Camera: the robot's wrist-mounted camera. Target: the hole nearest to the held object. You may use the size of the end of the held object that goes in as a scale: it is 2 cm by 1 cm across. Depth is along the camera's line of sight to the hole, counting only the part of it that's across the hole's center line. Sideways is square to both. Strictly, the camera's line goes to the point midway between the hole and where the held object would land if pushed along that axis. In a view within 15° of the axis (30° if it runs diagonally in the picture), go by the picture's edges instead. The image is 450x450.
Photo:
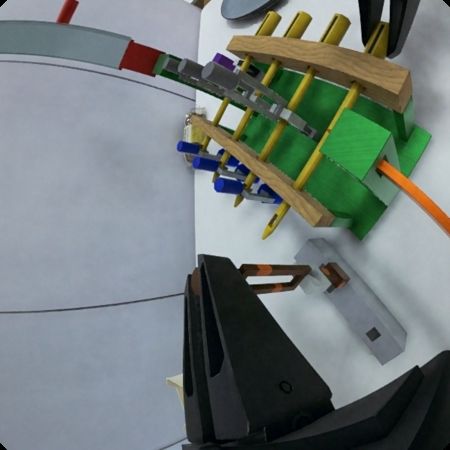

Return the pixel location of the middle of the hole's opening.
[326, 278]
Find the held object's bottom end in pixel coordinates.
[339, 274]
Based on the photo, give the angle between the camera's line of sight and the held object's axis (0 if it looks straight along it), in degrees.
25
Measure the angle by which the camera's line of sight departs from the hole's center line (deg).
24
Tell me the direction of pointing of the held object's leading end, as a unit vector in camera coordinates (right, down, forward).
[0.82, 0.14, 0.56]
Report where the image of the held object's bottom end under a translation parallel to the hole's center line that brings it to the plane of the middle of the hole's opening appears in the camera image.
[343, 272]
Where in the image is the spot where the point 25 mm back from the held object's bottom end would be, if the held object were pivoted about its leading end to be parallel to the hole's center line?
[329, 280]
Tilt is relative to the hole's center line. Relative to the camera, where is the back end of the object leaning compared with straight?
Away from the camera
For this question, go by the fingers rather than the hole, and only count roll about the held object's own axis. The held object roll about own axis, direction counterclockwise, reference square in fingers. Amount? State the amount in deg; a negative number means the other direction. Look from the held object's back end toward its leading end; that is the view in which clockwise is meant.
1
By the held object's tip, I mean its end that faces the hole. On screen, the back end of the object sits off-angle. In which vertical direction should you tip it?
Down
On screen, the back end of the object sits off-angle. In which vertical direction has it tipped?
Up
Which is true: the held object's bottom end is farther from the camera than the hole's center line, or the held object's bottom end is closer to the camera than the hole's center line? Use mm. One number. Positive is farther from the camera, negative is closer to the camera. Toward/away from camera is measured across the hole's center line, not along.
-17.4
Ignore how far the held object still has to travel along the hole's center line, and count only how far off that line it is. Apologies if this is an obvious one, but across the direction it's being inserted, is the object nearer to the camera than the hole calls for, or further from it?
nearer
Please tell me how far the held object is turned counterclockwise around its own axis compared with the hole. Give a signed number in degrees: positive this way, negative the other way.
3
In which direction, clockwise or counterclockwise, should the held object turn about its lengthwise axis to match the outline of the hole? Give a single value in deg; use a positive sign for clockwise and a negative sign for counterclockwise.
3
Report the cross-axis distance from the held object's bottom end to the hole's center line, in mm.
17.7
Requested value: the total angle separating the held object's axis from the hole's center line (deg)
11
